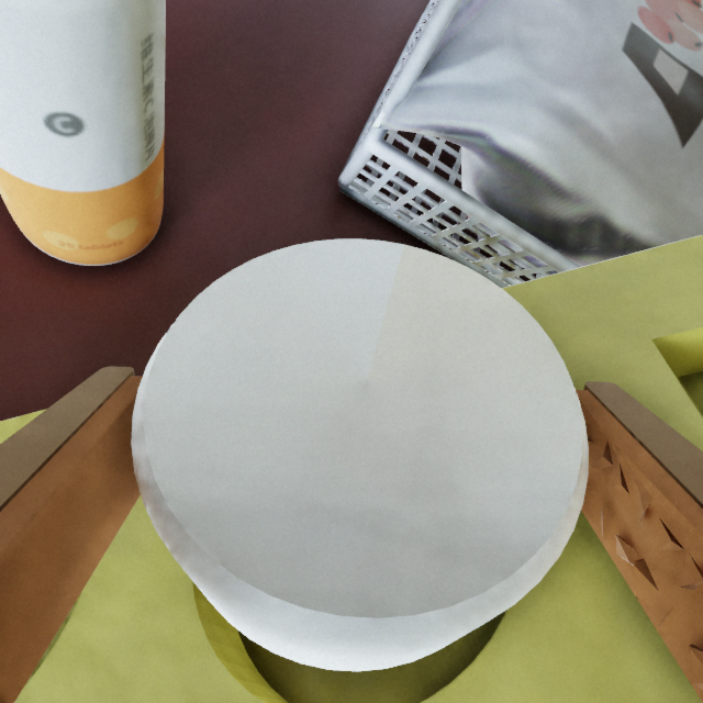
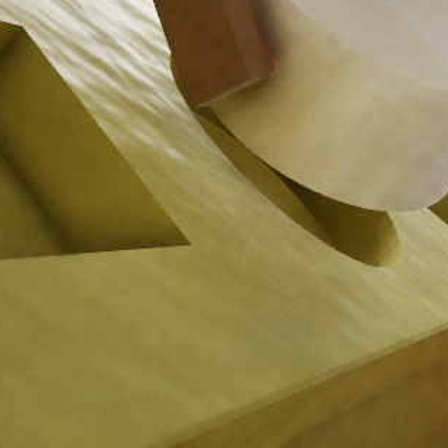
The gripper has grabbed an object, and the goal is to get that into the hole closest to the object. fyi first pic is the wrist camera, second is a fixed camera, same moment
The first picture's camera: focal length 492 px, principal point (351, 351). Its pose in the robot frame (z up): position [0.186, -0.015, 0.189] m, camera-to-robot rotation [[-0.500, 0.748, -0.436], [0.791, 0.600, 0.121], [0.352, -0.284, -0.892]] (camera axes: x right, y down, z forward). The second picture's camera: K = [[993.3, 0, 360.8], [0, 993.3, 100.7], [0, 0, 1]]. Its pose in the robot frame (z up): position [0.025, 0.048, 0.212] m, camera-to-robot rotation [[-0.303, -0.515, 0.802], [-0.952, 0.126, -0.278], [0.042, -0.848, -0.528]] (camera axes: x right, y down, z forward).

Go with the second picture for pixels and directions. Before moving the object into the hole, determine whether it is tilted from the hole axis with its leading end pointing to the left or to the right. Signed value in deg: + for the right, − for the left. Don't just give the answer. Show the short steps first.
Leading end at (329, 106)
20 mm back along its center line: (382, 17)
If it were straight, that would be at (407, 24)
The difference has a component of 23.0 px to the left
At about 5.9 px/mm, that's 23.0 / 5.9 = 3.9 mm
Its rear end leans asin(3.9 / 20) = 11° that way, so its leading end points to the right
Answer: 11
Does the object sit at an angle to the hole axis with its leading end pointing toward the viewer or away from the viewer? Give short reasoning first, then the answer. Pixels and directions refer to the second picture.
If it were straight, the object would be seen about 77° from end-on
It's seen about 60° from end-on
Its rear end leans 77 - 60 = 17° toward the viewer, so its leading end points away from the viewer
Answer: away
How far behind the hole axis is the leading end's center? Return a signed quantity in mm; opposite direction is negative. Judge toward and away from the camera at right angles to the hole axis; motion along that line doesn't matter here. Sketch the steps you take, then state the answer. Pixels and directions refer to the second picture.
The second picture: leading end at (329, 106), hole at (290, 151)
The first picture: leading end at (352, 466), hole at (345, 512)
Let g be the gap along the axis, d the offset away from the second picture's camera, and s the offset to the right in the second picture
s ≈ -0.6 mm
In the second picture it looks 10.4 mm out along the axis: 0.96 g + 0.28 d = 10.4
In the first picture it looks 4.9 mm across the axis (right is positive): -0.98 d + 0.21 s = 4.9
Solving: g = 12.3 mm, d = -5.1 mm
Answer: -5.1
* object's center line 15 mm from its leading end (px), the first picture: (361, 416)
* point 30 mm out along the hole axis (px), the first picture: (273, 419)
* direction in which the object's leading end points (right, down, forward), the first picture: [-0.07, 0.60, 0.79]
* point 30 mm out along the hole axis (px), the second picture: (403, 34)
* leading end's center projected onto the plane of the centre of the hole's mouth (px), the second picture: (282, 154)
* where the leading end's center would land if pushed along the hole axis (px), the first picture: (373, 499)
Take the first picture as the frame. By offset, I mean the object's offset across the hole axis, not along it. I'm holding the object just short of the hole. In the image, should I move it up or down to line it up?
down
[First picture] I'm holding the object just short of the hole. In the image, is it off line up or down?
up
